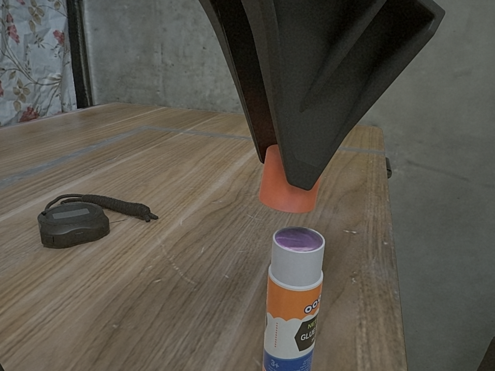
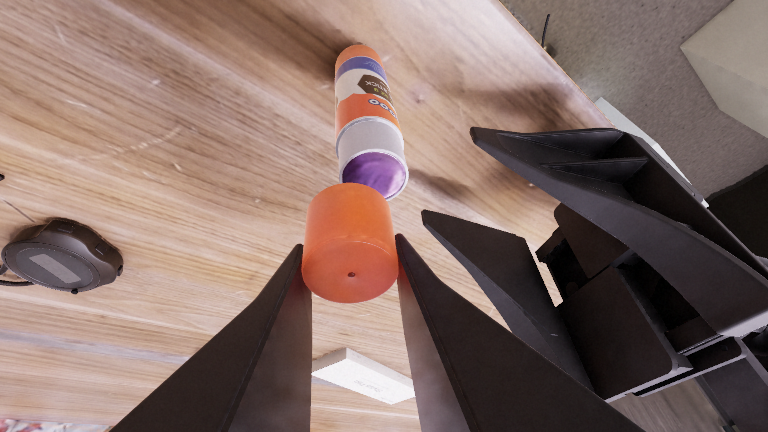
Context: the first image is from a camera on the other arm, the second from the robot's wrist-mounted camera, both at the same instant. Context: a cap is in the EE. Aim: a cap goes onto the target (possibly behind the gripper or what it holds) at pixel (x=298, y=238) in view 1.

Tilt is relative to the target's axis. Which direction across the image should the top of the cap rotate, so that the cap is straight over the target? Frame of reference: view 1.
Left
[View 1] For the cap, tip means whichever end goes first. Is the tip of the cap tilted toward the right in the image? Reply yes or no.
no
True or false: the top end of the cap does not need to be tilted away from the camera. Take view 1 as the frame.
True
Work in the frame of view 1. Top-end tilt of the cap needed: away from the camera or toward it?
The top end needs tilting 3° toward the camera.
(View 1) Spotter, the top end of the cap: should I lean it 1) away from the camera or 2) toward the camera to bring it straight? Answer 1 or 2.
2
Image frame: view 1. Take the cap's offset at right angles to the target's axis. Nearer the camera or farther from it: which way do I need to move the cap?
Nearer the camera.
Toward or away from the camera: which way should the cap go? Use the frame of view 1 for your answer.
Toward the camera
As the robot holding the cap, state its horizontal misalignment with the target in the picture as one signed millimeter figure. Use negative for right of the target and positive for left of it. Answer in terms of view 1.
+7 mm
